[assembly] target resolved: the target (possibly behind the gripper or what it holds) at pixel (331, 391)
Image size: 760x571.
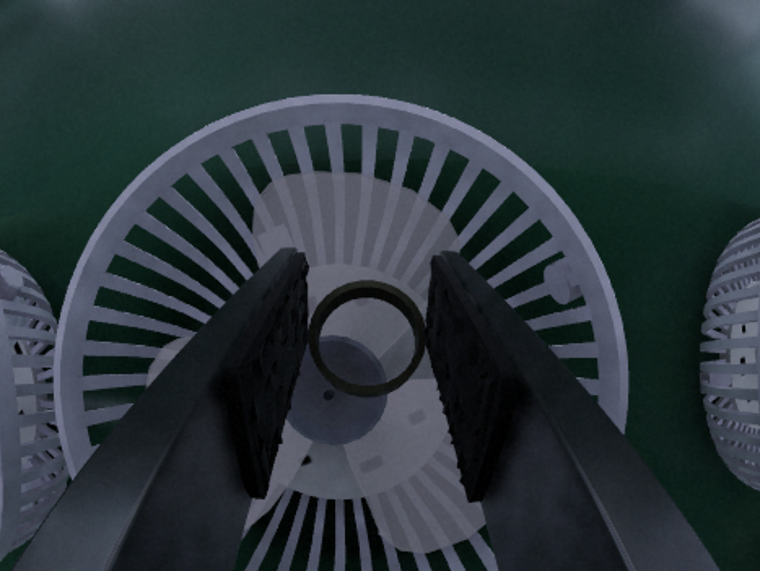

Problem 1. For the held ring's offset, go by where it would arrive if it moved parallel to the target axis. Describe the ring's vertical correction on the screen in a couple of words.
Move it down

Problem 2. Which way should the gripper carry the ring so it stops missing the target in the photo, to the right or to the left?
It should carry it to the left.

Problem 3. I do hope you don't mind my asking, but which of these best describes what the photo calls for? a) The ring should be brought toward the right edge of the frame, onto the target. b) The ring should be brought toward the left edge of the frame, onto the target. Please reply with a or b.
b

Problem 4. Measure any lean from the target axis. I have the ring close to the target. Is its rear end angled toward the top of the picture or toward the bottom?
Top

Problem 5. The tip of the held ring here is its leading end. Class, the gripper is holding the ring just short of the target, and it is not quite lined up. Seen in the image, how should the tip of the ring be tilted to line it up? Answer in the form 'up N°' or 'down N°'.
up 13°
